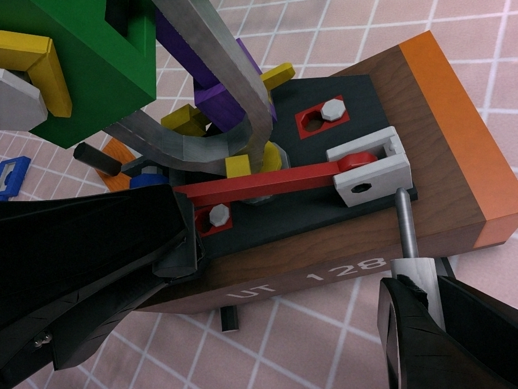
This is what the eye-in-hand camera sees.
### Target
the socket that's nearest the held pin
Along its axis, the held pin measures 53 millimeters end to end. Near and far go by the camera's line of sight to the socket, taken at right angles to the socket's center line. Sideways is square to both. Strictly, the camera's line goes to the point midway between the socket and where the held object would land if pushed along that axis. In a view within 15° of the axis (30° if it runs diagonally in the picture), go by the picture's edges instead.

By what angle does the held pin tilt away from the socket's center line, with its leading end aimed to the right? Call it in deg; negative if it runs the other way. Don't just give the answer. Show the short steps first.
Leading end at (400, 188)
30 mm back along its center line: (412, 270)
If it were straight, that would be at (431, 267)
The difference has a component of 18.4 px to the left
At about 3.2 px/mm, that's 18.4 / 3.2 = 5.7 mm
Its rear end leans asin(5.7 / 30) = 11° that way, so its leading end points to the right
So: 11
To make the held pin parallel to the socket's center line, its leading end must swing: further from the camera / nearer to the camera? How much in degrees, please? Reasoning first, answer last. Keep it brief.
If it were straight, the held pin would be seen about 68° from end-on
It's seen about 75° from end-on
Its rear end leans 75 - 68 = 7° further from the camera, so its leading end points nearer to the camera
So: 7° further
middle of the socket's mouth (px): (361, 188)
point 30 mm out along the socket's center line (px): (384, 261)
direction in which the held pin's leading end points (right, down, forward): [-0.02, -0.96, 0.28]
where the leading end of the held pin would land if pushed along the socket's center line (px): (395, 174)
